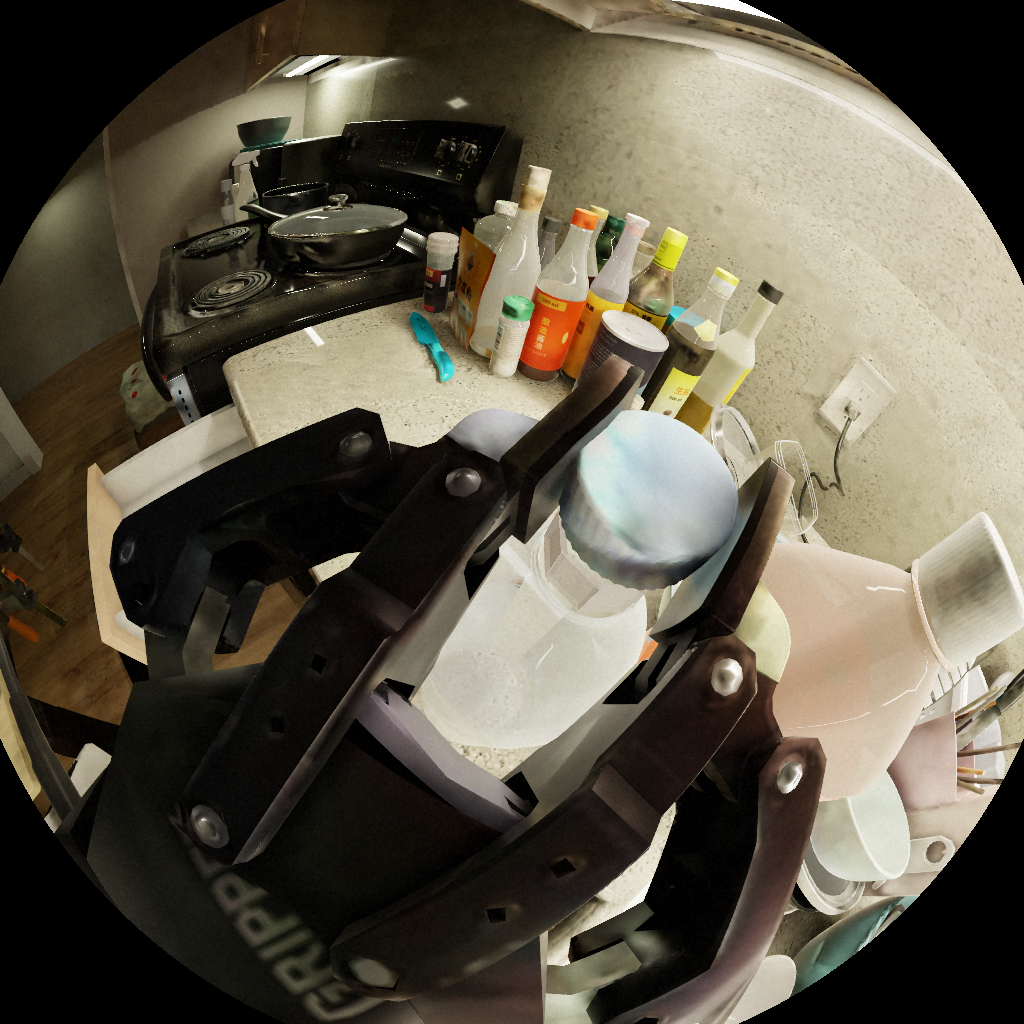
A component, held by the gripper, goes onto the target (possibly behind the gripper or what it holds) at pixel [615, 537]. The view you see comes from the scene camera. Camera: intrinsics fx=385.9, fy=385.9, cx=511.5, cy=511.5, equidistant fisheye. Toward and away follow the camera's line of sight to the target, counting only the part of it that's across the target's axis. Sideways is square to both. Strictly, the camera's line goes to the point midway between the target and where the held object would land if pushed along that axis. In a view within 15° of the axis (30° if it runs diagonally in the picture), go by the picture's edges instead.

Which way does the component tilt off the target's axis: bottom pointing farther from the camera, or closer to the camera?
Farther
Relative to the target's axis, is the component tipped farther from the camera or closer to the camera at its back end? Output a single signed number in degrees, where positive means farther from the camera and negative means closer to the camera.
-8.7
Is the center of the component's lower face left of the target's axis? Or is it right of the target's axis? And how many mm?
Right, 0.3 mm
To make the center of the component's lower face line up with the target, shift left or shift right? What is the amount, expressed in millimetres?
Left, 0.3 mm
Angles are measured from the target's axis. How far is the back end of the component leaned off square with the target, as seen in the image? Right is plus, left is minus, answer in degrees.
-1.9°
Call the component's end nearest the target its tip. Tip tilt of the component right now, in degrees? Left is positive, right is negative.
-1.9°
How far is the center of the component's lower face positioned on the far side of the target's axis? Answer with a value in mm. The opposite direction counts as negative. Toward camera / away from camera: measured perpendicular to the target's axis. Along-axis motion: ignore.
2.3
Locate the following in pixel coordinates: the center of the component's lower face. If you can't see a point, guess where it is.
(636, 514)
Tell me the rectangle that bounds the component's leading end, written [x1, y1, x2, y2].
[558, 451, 705, 591]
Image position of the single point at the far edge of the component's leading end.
(670, 470)
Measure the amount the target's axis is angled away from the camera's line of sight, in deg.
41.4°
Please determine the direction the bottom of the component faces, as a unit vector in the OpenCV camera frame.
[-0.09, 0.49, 0.87]
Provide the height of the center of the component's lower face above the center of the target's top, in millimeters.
6.8 mm
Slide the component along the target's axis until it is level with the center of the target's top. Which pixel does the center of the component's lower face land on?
(621, 532)
